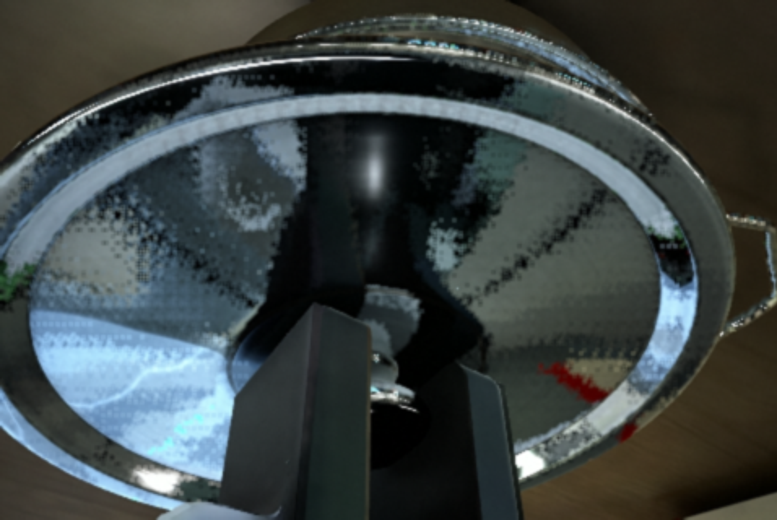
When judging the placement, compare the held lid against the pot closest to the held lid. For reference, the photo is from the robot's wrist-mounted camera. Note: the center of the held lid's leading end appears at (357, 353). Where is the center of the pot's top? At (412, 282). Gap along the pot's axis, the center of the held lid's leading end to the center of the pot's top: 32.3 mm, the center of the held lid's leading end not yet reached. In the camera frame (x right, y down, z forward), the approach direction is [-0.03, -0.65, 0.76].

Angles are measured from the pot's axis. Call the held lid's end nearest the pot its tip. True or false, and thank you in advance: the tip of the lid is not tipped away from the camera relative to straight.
True
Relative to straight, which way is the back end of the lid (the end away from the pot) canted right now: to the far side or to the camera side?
Far side
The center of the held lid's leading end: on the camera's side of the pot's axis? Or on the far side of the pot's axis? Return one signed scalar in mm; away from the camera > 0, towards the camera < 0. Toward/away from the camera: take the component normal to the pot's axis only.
-16.5
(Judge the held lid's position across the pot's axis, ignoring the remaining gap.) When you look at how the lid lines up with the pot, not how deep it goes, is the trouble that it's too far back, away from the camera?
No
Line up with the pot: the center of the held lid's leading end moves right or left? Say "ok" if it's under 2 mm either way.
right
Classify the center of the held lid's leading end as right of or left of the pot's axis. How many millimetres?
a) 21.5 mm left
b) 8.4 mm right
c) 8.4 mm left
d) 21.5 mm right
c
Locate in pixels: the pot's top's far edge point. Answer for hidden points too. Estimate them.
(408, 451)
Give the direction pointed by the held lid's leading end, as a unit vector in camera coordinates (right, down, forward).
[-0.10, -0.74, 0.66]
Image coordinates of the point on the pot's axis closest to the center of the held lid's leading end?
(417, 429)
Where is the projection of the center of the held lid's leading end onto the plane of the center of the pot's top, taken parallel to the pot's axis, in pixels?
(363, 209)
